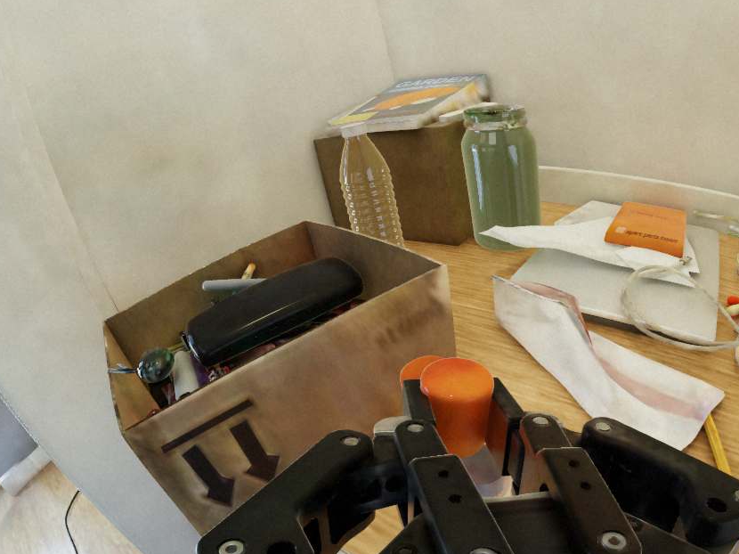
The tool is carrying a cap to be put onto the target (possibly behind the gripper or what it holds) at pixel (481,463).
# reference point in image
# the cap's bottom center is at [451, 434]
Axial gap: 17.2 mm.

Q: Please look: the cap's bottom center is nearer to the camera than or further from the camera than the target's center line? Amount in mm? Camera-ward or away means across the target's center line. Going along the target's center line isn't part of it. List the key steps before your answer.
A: Bottom at [451, 434], target at [481, 463]
Gap along the axis ≈ 17.2 mm
Pushed straight on, it lands at [455, 462]
Its miss has a component of 4.0 px further from the camera
Scale that way ≈ 1.88 px/mm
Offset = 4.0 / 1.88 = 2.1 mm
So: further, 2.1 mm

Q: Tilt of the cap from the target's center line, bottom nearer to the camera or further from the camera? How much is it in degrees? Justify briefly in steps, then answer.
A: Bottom at [451, 434]
20 mm back along its center line: [456, 393]
If it were straight, that would be at [446, 397]
The difference has a component of 3.1 px further from the camera
At about 1.88 px/mm, that's 3.1 / 1.88 = 1.6 mm
Its top leans asin(1.6 / 20) = 5° that way, so its bottom points nearer to the camera
So: nearer, 5°

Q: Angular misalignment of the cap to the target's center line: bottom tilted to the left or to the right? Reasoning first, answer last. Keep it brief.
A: Bottom at [451, 434]
20 mm back along its center line: [456, 393]
If it were straight, that would be at [446, 397]
The difference has a component of 9.9 px to the right
At about 2.78 px/mm, that's 9.9 / 2.78 = 3.6 mm
Its top leans asin(3.6 / 20) = 10° that way, so its bottom points to the left
So: left

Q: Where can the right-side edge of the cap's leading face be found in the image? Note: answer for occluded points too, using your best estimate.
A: [485, 435]

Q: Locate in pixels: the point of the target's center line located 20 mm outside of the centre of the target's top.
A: [479, 430]

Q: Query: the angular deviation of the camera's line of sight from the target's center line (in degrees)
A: 38°

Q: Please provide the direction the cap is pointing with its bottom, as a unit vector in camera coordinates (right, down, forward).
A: [0.02, 0.82, 0.57]

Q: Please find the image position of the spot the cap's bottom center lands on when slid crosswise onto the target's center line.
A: [480, 435]
